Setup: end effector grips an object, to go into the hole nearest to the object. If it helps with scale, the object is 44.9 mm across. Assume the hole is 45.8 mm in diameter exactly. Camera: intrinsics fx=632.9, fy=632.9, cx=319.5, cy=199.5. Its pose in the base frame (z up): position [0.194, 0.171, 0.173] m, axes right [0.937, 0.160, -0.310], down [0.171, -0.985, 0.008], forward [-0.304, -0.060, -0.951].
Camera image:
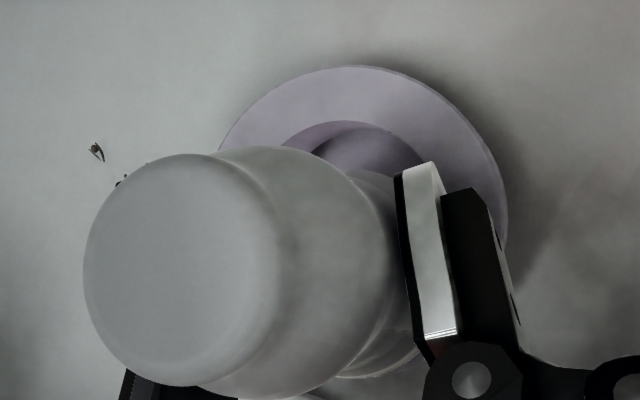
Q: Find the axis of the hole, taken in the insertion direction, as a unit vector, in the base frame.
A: [0.00, 0.00, -1.00]

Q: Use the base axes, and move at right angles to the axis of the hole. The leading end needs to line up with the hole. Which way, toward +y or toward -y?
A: +y

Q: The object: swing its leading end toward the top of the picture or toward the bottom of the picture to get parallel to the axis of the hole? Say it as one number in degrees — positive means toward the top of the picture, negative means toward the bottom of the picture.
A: 7

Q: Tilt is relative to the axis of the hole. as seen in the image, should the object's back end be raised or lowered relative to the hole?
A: it should be lowered.

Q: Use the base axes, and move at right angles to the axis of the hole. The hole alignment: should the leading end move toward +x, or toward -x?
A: -x

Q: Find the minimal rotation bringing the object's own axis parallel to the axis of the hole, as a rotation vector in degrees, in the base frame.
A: [6, 4, 0]

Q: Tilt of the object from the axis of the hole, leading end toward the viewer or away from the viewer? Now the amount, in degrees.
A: toward, 1°

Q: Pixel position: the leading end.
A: [349, 271]

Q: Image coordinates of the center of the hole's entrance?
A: [341, 221]

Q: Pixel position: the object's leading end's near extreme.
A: [449, 244]

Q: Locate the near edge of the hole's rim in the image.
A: [439, 192]

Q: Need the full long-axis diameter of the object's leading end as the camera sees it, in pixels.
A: 207 px

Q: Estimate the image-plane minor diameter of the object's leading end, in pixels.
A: 195 px

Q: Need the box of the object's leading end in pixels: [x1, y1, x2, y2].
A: [256, 171, 452, 377]

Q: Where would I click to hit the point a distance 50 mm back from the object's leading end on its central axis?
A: [243, 269]

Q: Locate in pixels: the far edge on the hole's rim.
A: [251, 248]

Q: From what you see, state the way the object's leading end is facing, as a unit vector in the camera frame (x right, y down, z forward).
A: [0.35, 0.11, 0.93]

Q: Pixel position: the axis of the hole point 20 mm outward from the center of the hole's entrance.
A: [312, 226]

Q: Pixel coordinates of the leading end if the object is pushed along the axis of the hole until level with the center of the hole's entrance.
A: [354, 269]
